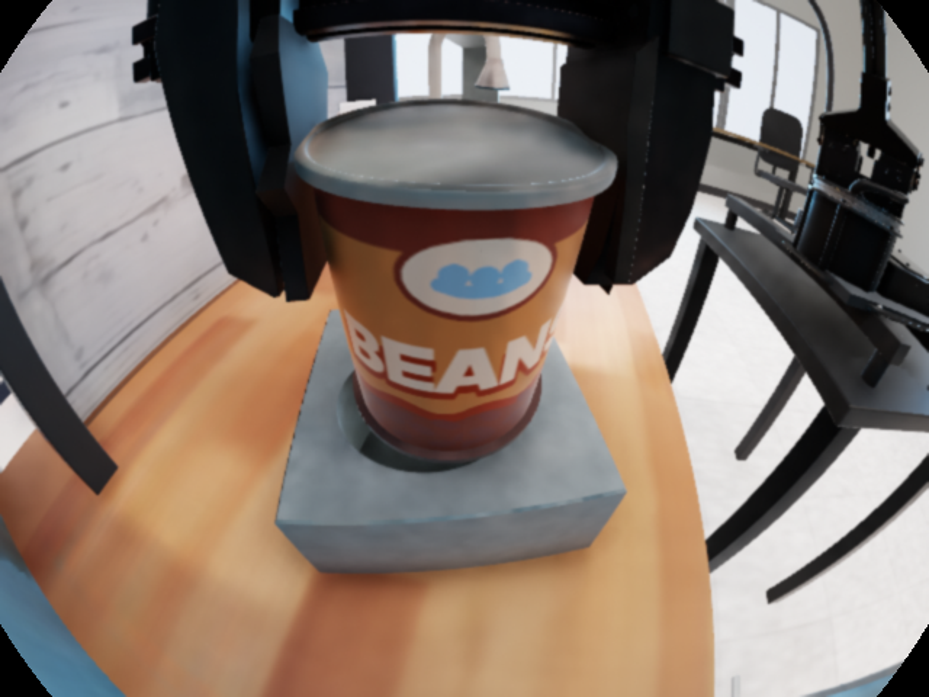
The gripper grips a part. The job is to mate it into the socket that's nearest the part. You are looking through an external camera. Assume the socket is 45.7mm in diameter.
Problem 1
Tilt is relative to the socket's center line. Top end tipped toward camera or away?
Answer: toward
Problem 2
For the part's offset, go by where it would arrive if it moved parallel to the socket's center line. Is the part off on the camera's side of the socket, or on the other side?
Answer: the other side
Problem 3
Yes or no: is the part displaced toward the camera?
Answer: No
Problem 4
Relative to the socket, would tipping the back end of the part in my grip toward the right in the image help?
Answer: No
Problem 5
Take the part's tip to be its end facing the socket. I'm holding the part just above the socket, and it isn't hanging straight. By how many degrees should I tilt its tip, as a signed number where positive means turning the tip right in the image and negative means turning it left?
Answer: 2°
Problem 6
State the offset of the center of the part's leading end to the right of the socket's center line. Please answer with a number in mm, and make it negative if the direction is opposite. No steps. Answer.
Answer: +5
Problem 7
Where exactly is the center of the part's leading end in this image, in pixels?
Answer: (447, 376)
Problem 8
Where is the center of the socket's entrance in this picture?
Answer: (427, 394)
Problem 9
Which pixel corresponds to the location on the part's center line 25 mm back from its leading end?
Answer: (449, 297)
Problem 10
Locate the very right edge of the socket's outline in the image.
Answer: (518, 389)
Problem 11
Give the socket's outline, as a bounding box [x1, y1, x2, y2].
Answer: [337, 340, 520, 472]
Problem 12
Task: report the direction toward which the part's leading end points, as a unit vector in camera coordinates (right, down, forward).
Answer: [-0.05, 0.66, 0.75]
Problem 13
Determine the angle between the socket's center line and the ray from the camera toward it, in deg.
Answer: 45
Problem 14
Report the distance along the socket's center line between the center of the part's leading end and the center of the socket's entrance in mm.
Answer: 5 mm
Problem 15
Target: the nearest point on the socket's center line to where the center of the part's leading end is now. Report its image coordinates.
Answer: (426, 380)
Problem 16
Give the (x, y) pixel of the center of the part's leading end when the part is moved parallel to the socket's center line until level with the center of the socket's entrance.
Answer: (448, 391)
